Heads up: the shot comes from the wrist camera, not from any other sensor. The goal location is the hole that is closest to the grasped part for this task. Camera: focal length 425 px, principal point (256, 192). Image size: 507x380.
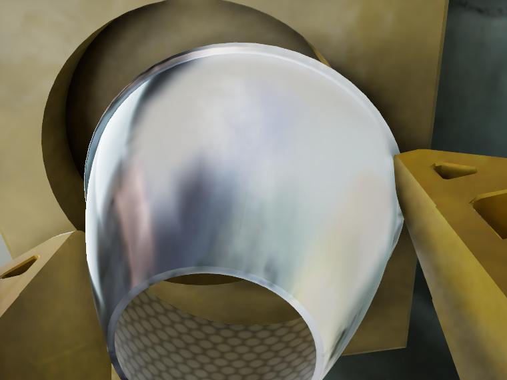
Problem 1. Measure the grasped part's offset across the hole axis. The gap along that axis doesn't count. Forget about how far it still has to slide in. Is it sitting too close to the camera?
No

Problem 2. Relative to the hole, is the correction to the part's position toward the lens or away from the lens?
Toward the lens

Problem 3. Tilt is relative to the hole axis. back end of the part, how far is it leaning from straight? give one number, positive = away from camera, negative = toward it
-3°

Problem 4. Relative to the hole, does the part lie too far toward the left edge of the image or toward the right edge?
It lies too far toward the right edge.

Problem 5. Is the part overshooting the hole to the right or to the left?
right

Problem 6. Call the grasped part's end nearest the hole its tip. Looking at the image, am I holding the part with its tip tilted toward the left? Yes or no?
No
